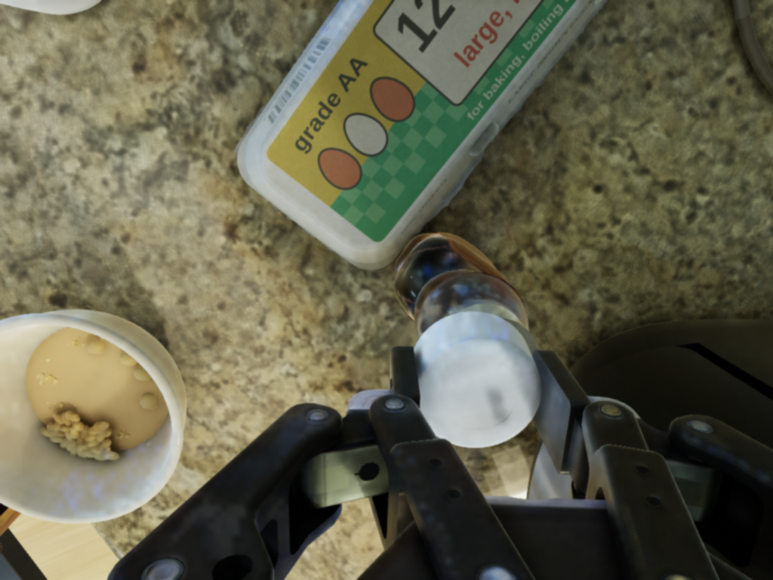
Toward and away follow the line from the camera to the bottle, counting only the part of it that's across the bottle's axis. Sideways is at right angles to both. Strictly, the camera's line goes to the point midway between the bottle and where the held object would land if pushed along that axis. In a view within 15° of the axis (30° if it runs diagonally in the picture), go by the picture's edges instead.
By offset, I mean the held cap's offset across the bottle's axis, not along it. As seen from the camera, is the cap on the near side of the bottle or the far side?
near
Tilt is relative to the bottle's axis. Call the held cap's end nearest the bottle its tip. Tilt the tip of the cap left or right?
Left
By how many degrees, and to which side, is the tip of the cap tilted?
4° to the right
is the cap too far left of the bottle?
yes
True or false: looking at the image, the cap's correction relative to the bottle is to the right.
True
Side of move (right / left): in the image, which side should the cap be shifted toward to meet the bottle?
Right
